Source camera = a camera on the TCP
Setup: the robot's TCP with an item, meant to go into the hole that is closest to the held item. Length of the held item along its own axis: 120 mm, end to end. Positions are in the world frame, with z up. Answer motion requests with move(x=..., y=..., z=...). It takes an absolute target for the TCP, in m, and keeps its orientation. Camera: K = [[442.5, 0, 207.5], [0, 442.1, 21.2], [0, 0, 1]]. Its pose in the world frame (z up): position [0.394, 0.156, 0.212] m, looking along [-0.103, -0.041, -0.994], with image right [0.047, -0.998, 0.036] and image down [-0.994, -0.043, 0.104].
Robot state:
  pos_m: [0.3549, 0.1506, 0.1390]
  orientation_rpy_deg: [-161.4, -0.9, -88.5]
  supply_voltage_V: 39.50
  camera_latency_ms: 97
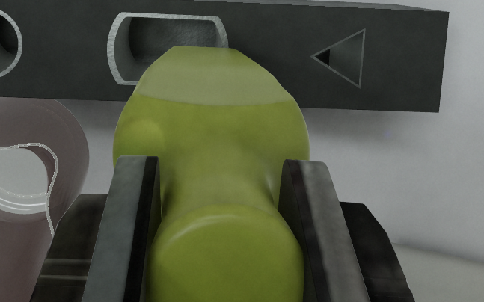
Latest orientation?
[-161.4, -0.9, -88.5]
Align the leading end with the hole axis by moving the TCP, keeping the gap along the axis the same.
move(x=0.3635, y=0.1649, z=0.1390)
